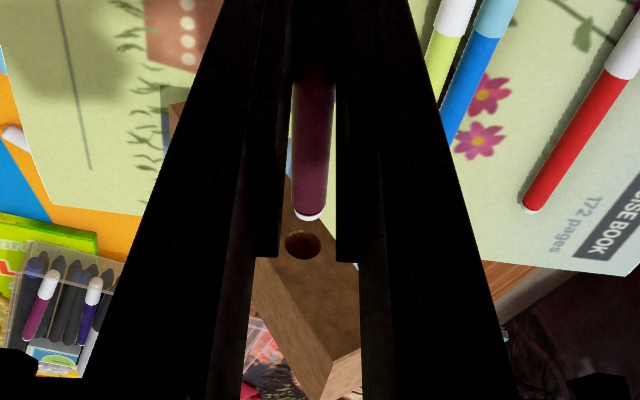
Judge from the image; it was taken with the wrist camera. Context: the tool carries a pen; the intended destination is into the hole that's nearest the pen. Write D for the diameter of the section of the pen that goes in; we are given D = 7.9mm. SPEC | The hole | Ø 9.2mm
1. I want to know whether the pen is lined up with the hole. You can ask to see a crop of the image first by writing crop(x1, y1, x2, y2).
crop(200, 100, 410, 310)
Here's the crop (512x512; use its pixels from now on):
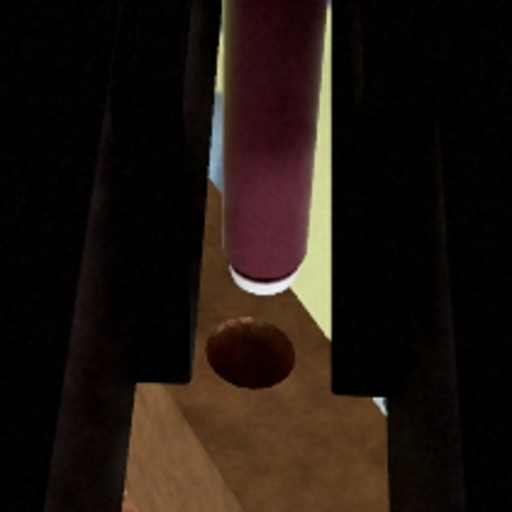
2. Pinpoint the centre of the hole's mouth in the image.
(250, 352)
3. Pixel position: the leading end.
(263, 276)
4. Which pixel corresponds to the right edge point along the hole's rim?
(295, 362)
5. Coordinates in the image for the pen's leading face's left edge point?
(230, 271)
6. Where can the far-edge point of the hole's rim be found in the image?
(258, 319)
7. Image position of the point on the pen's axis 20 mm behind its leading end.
(269, 132)
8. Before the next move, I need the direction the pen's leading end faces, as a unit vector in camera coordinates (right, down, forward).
[-0.04, 0.63, 0.78]
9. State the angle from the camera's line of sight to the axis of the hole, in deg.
39
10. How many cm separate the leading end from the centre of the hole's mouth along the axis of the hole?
1.18 cm
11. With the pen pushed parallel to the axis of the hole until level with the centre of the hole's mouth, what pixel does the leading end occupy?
(246, 353)
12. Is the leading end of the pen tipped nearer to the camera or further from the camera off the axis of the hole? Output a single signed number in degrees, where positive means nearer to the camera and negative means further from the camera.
-6
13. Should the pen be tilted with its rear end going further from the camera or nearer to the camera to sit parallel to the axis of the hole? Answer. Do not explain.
further
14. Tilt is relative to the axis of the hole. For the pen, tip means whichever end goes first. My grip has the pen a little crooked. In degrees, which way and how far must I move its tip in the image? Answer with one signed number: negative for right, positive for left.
6°
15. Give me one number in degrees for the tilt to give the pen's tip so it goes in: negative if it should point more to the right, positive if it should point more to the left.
+6°
